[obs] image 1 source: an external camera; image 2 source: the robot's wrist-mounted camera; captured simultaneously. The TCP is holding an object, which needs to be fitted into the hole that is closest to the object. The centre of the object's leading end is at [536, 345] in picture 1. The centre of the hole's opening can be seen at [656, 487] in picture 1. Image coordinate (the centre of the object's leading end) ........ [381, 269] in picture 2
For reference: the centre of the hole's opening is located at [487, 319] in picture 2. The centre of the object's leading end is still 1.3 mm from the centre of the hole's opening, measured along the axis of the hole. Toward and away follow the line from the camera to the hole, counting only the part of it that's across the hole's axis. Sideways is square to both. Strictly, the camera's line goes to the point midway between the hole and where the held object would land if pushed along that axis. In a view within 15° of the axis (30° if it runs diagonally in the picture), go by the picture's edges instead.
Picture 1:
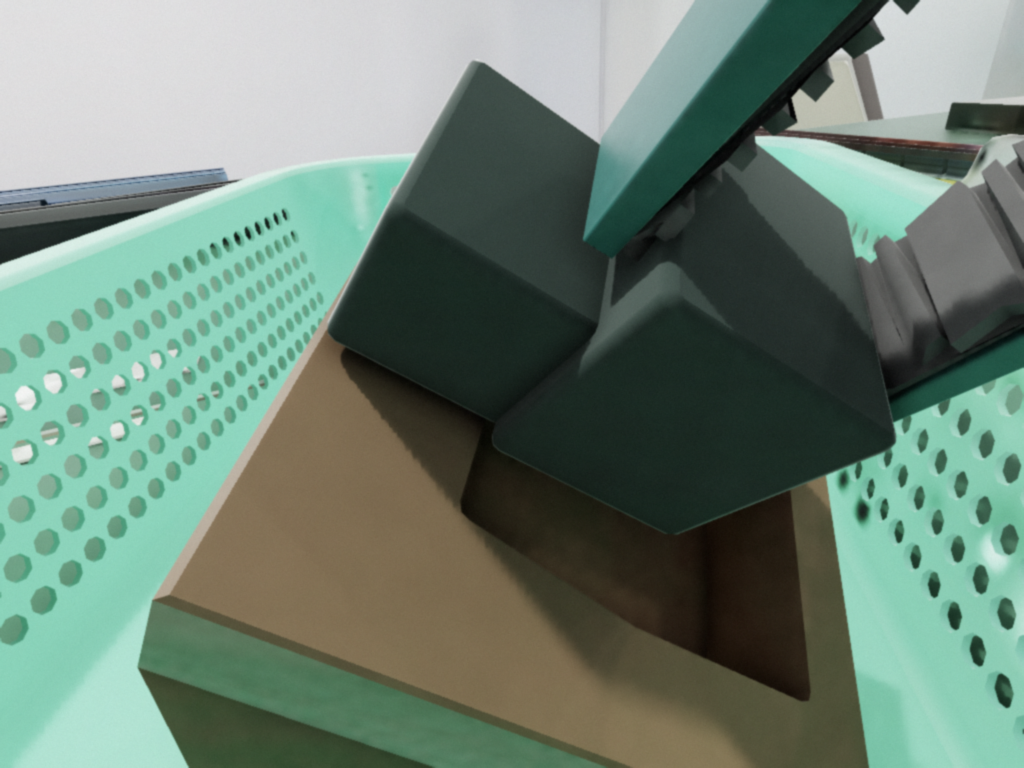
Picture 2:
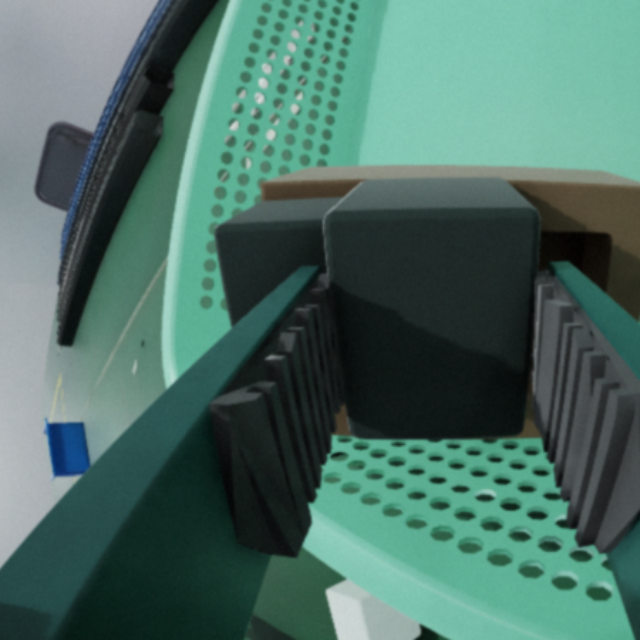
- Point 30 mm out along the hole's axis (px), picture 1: [807, 402]
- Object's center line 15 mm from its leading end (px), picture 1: [589, 294]
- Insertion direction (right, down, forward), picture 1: [-0.48, 0.49, 0.73]
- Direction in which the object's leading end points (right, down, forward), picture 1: [-0.50, 0.46, 0.74]
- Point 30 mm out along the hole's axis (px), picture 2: [500, 379]
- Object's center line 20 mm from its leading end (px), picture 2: [370, 301]
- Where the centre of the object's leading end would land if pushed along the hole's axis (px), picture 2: [381, 267]
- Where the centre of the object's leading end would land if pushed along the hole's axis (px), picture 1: [532, 349]
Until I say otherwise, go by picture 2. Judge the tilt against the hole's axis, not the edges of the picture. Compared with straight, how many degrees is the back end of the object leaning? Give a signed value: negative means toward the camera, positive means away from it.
+2°
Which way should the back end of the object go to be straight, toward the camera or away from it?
Toward the camera, by 2°.
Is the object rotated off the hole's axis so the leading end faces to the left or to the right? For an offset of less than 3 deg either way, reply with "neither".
neither
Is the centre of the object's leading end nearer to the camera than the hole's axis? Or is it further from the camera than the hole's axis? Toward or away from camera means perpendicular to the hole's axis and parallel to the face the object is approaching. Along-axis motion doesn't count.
Nearer
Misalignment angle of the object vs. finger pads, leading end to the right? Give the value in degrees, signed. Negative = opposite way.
0
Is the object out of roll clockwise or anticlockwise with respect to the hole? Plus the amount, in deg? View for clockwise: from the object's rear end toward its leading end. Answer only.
1 deg anticlockwise
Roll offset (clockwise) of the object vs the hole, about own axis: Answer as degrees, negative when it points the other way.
-1
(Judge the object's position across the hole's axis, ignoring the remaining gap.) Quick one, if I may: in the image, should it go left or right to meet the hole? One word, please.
right
